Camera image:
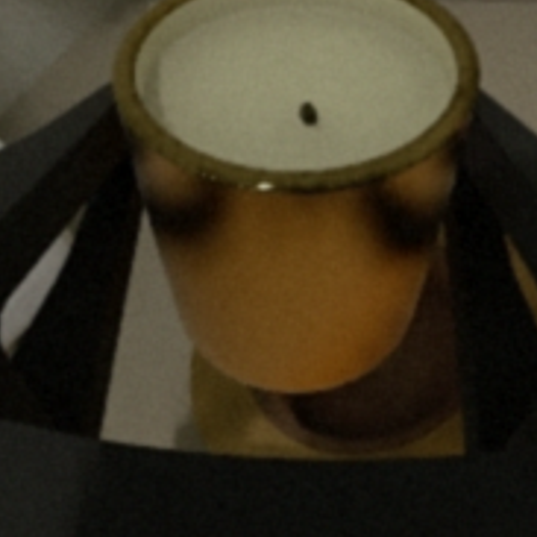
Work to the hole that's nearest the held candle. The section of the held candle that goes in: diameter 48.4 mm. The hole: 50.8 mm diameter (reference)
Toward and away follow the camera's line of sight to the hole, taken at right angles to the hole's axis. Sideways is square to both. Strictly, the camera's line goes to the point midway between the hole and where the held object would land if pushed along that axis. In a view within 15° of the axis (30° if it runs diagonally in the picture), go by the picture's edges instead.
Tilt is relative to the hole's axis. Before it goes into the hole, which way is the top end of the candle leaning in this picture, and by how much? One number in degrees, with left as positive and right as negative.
-19°
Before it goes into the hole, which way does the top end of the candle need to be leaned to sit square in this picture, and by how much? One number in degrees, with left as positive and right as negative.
19°
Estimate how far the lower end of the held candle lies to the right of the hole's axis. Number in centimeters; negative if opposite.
-0.72
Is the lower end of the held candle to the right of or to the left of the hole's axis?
left
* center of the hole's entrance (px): [366, 337]
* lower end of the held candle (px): [295, 294]
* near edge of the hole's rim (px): [427, 417]
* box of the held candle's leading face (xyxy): [179, 210, 411, 394]
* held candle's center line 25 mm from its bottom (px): [295, 219]
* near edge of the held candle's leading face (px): [349, 384]
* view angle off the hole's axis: 31°
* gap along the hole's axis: 2.45 cm
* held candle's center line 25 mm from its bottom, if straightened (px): [246, 226]
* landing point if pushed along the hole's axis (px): [332, 344]
